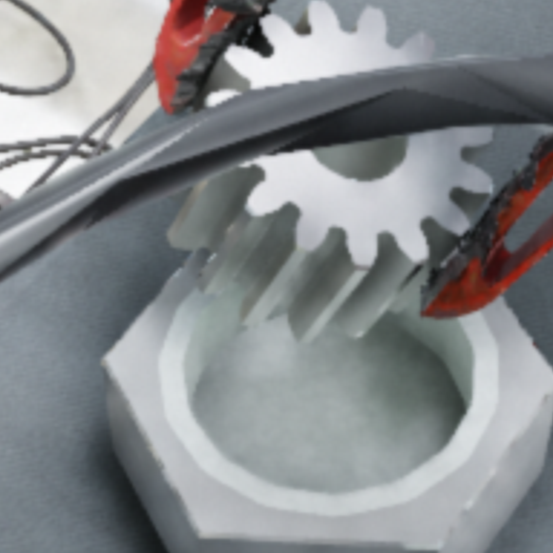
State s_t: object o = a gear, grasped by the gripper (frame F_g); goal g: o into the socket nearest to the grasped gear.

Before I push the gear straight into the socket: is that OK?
No. Tilt the gear's back end 18.6° to the left and 9.2° away from the viewer, pivoting on its lower end. Move the gear 5.2 mm to the right and 20.1 mm toward the viewer. Then push it straight in.
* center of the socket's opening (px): (328, 368)
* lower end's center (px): (296, 214)
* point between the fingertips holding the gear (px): (305, 198)
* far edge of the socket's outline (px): (330, 251)
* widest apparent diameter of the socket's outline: 291 px
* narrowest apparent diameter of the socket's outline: 240 px
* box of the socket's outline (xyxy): [184, 252, 473, 492]
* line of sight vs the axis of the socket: 34.0°
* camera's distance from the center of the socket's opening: 30.4 cm
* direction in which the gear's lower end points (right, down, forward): [-0.24, 0.34, 0.91]
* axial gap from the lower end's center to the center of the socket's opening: 11.2 mm
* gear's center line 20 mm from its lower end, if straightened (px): (297, 126)
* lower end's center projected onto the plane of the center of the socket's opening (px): (295, 260)
